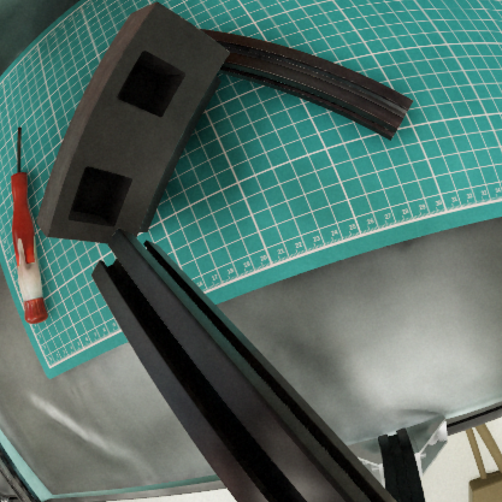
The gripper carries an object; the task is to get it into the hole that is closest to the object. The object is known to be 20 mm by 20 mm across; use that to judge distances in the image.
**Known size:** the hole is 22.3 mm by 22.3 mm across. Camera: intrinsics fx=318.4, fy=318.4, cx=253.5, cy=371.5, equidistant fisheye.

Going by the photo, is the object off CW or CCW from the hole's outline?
It's off 10° CW.
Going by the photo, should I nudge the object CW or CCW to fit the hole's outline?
Nudge it 10° CCW.
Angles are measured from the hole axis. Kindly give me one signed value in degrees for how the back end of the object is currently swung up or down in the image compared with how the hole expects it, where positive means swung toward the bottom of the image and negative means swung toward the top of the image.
+2°
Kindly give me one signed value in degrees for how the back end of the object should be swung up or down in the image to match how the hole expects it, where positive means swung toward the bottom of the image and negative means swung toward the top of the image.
-2°
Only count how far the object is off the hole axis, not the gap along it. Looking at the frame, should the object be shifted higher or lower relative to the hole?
Higher
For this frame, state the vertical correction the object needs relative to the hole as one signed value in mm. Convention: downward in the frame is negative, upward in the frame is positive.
+16.3 mm
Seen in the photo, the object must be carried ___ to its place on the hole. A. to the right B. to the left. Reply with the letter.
A
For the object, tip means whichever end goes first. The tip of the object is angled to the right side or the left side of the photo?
It is angled to the right side.
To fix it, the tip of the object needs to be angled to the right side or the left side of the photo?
It needs to be angled to the left side.
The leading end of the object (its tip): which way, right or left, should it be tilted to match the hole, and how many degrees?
Left, 6°
